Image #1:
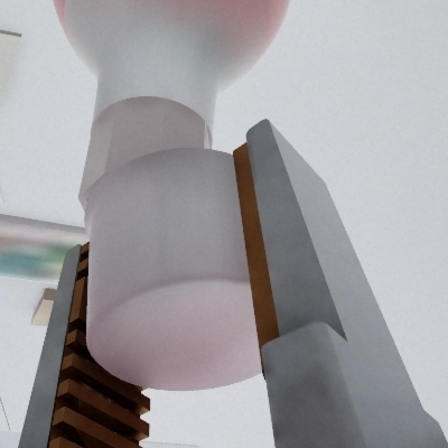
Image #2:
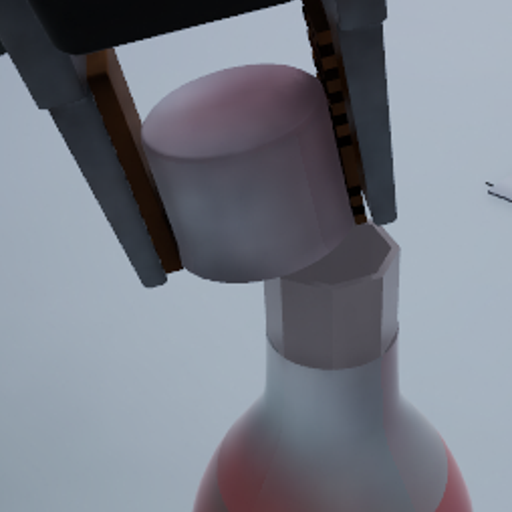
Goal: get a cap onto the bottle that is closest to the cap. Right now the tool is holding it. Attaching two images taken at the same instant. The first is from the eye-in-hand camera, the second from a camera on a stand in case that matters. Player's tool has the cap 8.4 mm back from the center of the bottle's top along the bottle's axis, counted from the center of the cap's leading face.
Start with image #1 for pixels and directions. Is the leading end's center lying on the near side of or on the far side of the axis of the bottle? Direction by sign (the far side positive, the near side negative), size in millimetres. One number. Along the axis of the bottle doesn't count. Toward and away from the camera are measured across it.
-10

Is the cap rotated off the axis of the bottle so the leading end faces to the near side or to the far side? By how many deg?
far side, 8°

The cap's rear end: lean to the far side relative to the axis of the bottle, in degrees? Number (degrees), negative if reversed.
-8

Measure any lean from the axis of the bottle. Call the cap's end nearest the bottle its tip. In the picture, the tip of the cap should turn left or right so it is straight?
right

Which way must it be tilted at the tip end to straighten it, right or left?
right
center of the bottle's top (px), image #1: (143, 210)
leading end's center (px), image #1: (181, 221)
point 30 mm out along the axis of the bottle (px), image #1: (124, 368)
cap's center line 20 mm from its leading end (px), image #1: (194, 328)
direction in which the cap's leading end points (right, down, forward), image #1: [-0.06, -0.71, 0.70]
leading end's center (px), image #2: (264, 222)
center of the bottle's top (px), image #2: (331, 248)
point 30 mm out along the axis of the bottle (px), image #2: (329, 93)
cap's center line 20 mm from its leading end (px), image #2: (234, 119)
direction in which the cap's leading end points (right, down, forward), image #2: [0.19, 0.79, 0.58]
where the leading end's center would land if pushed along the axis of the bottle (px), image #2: (266, 263)
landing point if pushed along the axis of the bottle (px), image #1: (184, 181)
